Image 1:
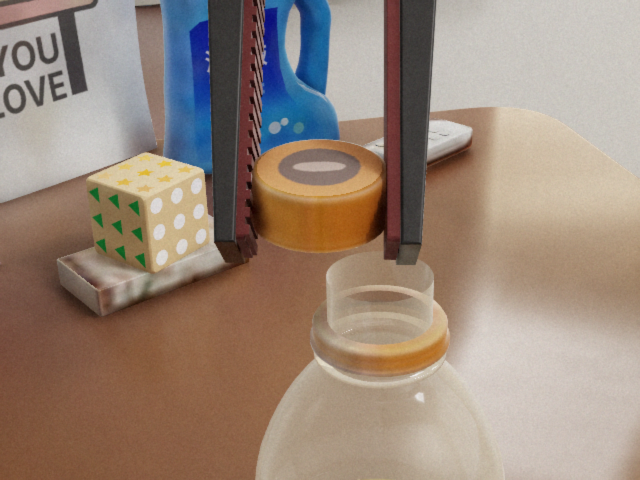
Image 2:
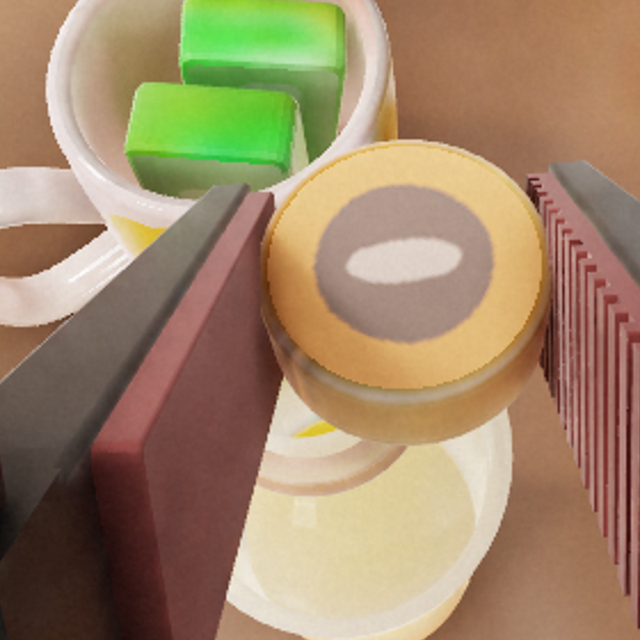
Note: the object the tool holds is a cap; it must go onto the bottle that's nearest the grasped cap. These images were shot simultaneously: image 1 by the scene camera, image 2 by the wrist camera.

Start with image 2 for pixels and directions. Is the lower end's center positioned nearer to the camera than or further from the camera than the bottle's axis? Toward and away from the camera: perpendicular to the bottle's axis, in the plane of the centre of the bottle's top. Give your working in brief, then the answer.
Image 2: lower end at [408, 314], bottle at [308, 367]
Image 1: lower end at [319, 217], bottle at [379, 316]
Let g be the gap along the axis, d the offset away from image 2's camera, and s the offset to the right in image 2
s ≈ 13.9 mm
In image 2 it looks 2.2 mm out along the axis: 0.32 g + 0.94 d - 0.14 s = 2.2
In image 1 it looks 23.3 mm out along the axis: 0.86 g - 0.5 d - 0.08 s = 23.3
Solving: g = 25.8 mm, d = -4.4 mm
=> nearer

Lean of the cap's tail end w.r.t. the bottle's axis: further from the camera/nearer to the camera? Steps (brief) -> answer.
Lower end at [408, 314]
10 mm back along its center line: [405, 276]
If it were straight, that would be at [407, 282]
The difference has a component of 6.9 px further from the camera
At about 8.48 px/mm, that's 6.9 / 8.48 = 0.8 mm
Its tail end leans asin(0.8 / 10) = 5° that way, so its lower end points nearer to the camera
=> further

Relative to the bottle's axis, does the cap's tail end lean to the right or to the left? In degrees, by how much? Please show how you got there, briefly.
Lower end at [408, 314]
10 mm back along its center line: [405, 276]
If it were straight, that would be at [407, 282]
The difference has a component of 0.9 px to the left
At about 9.14 px/mm, that's 0.9 / 9.14 = 0.1 mm
Its tail end leans asin(0.1 / 10) = 1° that way, so its lower end points to the right
=> left, 1°
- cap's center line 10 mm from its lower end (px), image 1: [319, 180]
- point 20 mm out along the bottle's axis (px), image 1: [380, 243]
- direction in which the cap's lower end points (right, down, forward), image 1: [0.01, 0.86, 0.51]
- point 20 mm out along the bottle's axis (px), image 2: [292, 319]
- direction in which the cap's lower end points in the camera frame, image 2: [0.04, 0.43, 0.90]
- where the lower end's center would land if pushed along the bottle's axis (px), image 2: [409, 378]
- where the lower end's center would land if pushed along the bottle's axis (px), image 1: [322, 311]
